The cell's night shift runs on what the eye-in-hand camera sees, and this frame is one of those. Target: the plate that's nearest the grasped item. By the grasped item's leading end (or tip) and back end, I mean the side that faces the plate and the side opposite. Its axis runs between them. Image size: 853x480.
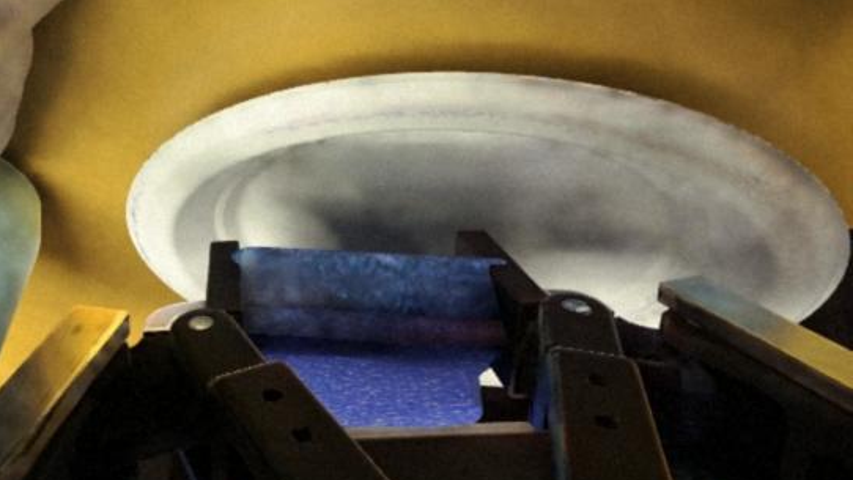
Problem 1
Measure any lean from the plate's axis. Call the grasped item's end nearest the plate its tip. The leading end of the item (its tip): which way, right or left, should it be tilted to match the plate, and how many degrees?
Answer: Right, 6°
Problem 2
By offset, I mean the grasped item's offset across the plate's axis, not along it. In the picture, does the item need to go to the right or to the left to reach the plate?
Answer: It needs to go to the right.
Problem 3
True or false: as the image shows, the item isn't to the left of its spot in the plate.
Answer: False
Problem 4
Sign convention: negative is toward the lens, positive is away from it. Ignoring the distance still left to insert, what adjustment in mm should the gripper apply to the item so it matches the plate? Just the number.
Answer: -10
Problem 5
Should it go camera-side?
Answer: Yes.
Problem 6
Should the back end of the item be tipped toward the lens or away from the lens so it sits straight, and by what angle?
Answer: Toward the lens, 3°
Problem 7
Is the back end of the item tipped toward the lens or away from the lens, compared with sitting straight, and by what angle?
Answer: Away from the lens, 3°
